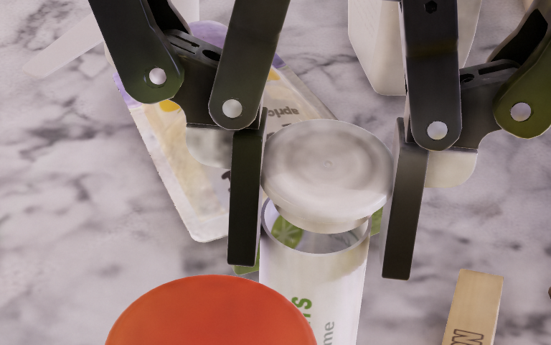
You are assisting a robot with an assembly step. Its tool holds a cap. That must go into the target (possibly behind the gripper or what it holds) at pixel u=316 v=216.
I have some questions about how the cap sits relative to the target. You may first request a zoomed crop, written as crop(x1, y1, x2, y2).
crop(210, 100, 440, 330)
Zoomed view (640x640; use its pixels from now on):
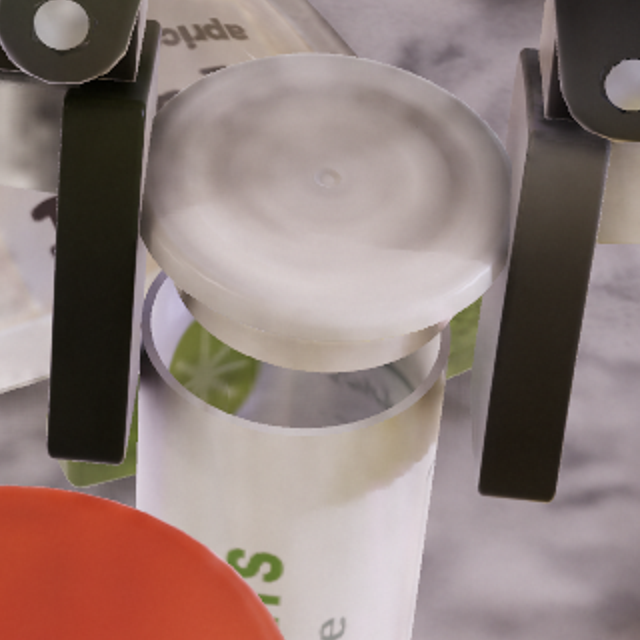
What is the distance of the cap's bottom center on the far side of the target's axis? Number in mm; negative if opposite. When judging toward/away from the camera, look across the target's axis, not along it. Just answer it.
-3.0
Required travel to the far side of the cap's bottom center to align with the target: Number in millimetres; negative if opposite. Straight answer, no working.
3.0
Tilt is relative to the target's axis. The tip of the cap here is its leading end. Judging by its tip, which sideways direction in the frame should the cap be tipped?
Right
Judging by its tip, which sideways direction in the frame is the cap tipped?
Left
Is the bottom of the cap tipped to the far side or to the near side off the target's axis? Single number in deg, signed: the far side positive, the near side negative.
4
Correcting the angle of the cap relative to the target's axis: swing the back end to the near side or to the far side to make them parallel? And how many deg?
Far side, 4°
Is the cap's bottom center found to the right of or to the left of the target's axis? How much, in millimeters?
Right, 1.5 mm
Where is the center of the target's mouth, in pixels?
(295, 325)
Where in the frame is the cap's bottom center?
(316, 262)
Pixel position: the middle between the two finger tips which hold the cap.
(298, 437)
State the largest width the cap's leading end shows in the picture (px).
296 px
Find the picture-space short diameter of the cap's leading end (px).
210 px
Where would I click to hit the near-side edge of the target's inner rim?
(287, 429)
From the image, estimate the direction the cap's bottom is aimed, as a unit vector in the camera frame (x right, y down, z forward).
[-0.05, 0.71, 0.70]
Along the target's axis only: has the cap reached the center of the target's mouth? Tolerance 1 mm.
No
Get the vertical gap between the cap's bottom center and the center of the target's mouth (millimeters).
11.0 mm
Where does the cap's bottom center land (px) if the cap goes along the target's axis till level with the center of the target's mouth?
(310, 348)
